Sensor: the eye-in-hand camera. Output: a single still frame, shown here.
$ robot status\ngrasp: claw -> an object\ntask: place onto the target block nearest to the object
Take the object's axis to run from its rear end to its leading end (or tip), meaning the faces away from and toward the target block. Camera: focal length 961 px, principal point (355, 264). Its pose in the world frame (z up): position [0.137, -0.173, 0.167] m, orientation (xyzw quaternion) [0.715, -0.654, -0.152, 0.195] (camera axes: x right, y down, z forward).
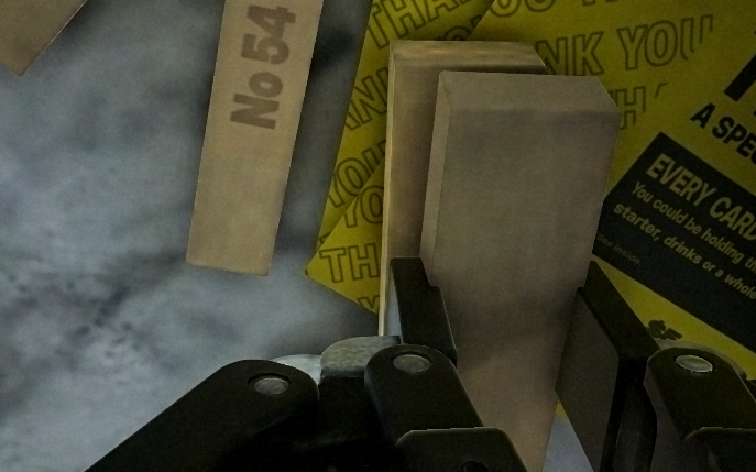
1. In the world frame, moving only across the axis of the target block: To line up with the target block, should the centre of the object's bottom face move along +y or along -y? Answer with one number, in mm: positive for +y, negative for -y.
4.7
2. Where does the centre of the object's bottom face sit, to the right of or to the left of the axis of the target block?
Right
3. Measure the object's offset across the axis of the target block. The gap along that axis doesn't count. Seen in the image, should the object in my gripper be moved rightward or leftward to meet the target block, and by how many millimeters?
Leftward, 5.1 mm
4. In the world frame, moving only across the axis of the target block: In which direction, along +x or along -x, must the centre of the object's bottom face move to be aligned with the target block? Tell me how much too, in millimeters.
-x, 1.9 mm
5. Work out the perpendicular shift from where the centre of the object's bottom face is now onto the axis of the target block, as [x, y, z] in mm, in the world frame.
[-1.9, 4.7, 0.0]
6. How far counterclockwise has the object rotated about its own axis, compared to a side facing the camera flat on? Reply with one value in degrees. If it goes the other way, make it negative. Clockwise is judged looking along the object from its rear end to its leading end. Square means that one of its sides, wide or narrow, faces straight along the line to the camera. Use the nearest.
-20.9
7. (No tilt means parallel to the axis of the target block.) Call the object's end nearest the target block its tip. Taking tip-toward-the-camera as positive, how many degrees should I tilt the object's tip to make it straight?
-4.2 degrees
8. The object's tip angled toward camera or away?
toward
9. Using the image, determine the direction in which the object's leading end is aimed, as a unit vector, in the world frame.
[0.07, 0.01, -1.00]
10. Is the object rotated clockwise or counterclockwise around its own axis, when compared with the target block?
Clockwise
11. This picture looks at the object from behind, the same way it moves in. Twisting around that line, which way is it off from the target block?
Clockwise.
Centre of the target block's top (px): (455, 265)
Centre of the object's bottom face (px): (487, 273)
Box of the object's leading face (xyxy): [399, 69, 598, 432]
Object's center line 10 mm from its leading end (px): (497, 306)
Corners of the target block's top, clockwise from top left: (393, 61), (550, 63), (505, 429), (377, 430)
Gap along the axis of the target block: 5.9 mm
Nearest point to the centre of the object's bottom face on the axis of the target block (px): (459, 281)
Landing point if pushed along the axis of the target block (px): (482, 257)
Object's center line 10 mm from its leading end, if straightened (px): (497, 302)
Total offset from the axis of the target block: 5.1 mm
